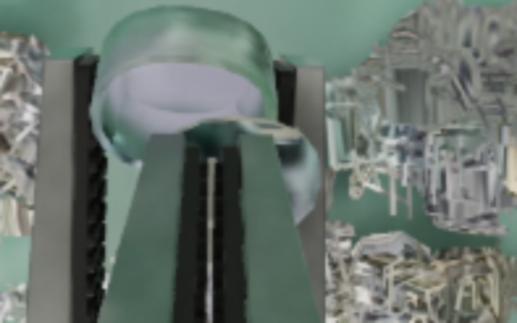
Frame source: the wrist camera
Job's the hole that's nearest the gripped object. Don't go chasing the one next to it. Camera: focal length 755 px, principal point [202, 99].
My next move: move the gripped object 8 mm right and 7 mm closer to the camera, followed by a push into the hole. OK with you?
Not yet. That move goes the wrong way. Swing the gripped object's rear end 13 deg farther from the camera, pivoting on its leading end. Move the gripped object 8 mm left and 7 mm closer to the camera. Then slide it straight in.
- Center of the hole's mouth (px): [183, 119]
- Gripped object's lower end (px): [236, 177]
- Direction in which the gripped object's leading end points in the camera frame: [0.02, -0.45, 0.89]
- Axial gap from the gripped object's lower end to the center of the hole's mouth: 5 mm
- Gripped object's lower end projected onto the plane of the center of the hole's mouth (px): [235, 152]
